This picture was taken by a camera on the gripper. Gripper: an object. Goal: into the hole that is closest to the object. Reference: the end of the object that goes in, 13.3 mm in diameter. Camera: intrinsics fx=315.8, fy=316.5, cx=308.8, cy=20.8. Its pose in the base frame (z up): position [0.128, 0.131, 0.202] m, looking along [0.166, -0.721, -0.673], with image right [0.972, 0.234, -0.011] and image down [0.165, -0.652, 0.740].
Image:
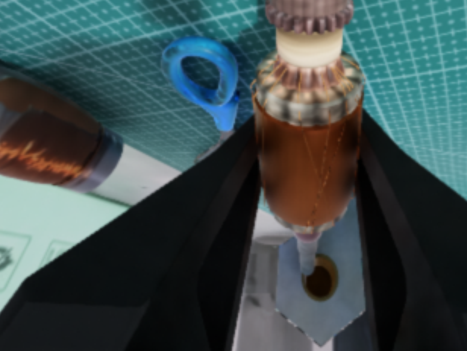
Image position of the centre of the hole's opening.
[320, 276]
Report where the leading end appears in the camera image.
[307, 268]
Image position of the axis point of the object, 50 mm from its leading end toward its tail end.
[307, 197]
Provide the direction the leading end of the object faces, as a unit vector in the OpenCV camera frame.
[-0.01, 0.88, 0.47]
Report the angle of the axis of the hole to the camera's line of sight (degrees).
4 degrees
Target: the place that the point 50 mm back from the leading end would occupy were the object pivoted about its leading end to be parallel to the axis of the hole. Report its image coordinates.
[305, 253]
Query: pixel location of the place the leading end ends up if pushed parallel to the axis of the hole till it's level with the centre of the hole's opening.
[307, 269]
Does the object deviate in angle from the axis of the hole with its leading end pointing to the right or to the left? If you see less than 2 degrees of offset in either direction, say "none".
none
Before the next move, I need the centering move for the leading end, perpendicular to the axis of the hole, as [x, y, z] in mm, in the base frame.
[5.5, 1.4, 2.5]
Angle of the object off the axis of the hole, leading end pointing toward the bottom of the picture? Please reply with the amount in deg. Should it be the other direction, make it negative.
+20
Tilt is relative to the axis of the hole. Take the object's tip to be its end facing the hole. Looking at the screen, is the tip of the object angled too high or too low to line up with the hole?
Too low
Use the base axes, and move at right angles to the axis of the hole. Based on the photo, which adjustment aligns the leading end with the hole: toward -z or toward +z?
+z
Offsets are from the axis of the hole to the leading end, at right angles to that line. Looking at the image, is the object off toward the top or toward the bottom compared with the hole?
It's off toward the top of the image.
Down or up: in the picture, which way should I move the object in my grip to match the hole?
down
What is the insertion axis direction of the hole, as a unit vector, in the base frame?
[0.24, -0.97, 0.00]
